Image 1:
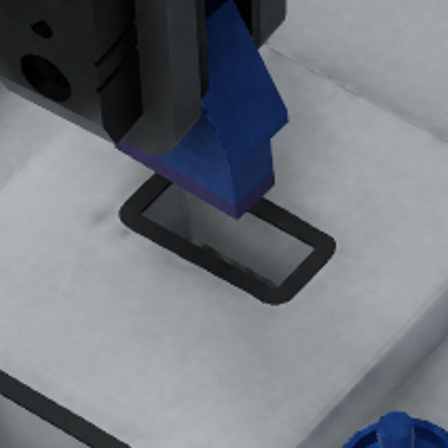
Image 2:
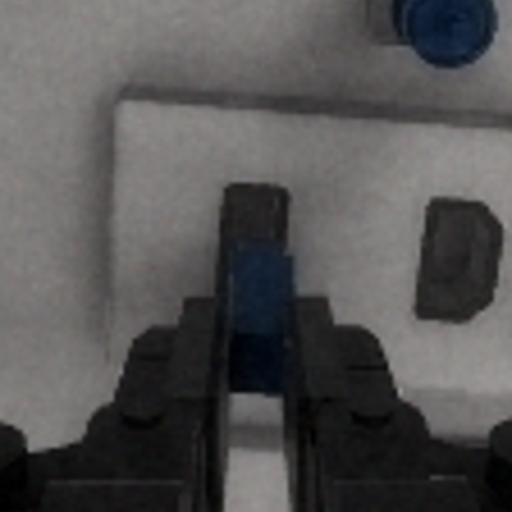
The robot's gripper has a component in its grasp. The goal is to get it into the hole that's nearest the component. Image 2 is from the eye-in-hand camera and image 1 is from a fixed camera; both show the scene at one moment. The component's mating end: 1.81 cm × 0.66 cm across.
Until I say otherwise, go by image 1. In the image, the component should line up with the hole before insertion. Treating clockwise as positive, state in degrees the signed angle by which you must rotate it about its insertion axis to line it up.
-2°
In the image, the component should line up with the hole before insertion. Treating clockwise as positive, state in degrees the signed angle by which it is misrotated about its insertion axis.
+2°
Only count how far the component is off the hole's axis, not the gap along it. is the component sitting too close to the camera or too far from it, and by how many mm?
too far from the camera, 1.8 mm
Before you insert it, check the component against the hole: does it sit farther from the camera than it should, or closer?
Farther
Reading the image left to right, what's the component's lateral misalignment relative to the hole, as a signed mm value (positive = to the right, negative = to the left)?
-2.7 mm
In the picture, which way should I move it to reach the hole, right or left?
right
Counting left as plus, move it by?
-2.7 mm
